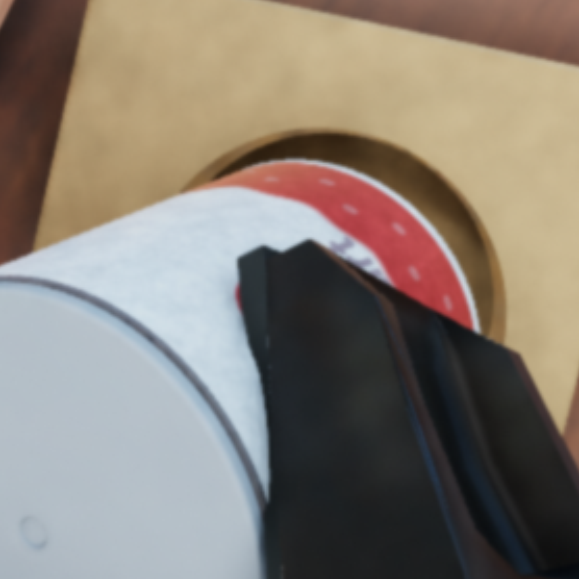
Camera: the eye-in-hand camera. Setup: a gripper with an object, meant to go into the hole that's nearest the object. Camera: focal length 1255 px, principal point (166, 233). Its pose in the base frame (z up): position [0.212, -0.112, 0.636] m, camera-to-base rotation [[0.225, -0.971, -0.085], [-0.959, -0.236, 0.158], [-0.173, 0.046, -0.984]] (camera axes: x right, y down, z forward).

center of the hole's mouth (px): (317, 312)
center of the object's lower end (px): (311, 329)
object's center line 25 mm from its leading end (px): (219, 396)
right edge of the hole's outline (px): (506, 315)
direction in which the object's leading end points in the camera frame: [0.50, -0.23, 0.83]
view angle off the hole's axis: 7°
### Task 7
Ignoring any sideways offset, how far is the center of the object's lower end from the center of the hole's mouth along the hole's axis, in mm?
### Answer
Unclear when looking along the axis: about 8 to 26 mm. A side view would settle it.
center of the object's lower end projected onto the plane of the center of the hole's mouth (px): (316, 319)
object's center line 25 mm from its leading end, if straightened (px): (297, 357)
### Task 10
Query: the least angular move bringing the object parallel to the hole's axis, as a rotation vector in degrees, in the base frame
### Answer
[17, 16, 0]
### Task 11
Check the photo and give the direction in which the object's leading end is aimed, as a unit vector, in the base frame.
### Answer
[0.27, -0.29, -0.92]
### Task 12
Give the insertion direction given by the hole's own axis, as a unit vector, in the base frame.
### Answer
[0.00, 0.00, -1.00]
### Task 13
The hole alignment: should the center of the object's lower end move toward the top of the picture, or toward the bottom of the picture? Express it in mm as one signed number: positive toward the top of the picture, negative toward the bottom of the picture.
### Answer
1.0
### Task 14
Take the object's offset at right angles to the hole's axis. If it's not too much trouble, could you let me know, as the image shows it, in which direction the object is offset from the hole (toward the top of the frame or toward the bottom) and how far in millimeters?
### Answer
Toward the bottom of the frame, 1.0 mm
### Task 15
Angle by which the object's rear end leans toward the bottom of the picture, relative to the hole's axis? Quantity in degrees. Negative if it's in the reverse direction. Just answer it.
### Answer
11
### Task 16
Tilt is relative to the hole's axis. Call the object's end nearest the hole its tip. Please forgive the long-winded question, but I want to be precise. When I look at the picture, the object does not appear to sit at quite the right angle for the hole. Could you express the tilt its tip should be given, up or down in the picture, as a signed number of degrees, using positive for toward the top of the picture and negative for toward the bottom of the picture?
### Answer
-11°
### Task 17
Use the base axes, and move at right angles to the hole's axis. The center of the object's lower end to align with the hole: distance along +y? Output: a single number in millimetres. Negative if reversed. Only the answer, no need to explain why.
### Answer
0.2
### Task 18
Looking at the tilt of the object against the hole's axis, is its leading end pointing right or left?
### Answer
right
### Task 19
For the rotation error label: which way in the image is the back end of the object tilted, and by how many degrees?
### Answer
Left, 20°
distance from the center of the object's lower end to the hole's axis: 1.0 mm
